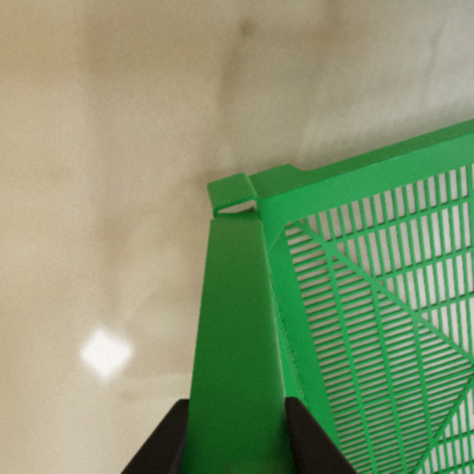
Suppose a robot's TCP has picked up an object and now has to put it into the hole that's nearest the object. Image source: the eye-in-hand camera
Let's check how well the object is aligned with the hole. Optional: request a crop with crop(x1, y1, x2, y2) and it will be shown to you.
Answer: crop(150, 140, 320, 310)
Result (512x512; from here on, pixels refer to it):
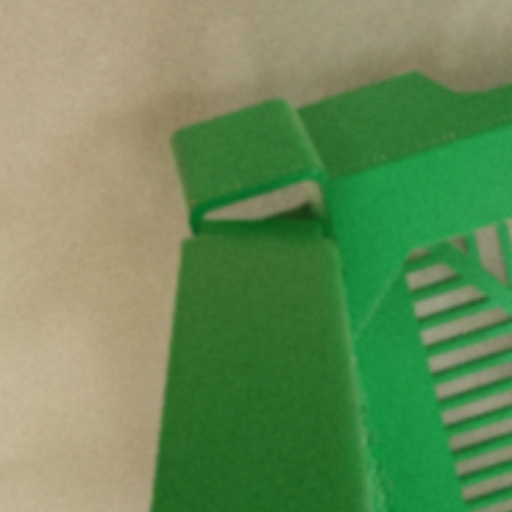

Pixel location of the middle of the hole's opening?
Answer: (274, 249)

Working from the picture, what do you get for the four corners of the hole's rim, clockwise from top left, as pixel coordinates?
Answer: (197, 215), (318, 177), (347, 283), (231, 320)

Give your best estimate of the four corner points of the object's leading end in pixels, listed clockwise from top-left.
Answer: (200, 219), (322, 218), (321, 330), (203, 331)

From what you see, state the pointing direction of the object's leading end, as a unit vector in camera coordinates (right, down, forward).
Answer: [0.00, -0.38, 0.92]

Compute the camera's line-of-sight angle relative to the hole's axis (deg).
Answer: 27.7°

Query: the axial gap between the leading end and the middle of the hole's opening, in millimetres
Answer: 2.5 mm

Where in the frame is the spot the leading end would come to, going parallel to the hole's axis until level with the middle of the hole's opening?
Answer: (258, 266)

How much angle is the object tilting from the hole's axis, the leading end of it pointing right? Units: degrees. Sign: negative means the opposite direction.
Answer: 6.8

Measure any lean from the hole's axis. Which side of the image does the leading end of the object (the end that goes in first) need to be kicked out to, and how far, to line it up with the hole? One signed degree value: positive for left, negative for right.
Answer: 6.8°

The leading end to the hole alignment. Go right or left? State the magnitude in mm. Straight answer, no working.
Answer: right, 2.6 mm

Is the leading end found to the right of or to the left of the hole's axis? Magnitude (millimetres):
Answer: left, 2.6 mm

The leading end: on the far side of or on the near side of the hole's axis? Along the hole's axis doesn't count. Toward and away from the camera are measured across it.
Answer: far side

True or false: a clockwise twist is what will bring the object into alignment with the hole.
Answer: False

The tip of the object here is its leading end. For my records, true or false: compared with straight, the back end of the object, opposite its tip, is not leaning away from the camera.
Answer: True

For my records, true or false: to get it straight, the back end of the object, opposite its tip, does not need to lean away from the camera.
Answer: False
